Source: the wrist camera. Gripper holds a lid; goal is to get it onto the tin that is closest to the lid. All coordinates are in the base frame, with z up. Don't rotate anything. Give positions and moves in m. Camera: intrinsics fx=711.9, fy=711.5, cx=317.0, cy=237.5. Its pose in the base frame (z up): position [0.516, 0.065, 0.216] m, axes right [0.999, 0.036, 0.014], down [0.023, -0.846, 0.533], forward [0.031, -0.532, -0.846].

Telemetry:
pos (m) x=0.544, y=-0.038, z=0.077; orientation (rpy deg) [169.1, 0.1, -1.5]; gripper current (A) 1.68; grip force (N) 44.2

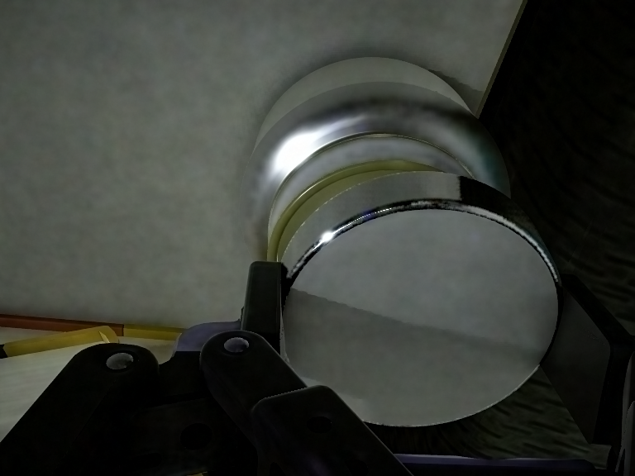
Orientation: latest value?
[169.1, 0.1, -1.5]
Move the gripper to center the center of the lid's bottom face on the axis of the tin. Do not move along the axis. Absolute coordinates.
x=0.539, y=-0.044, z=0.077
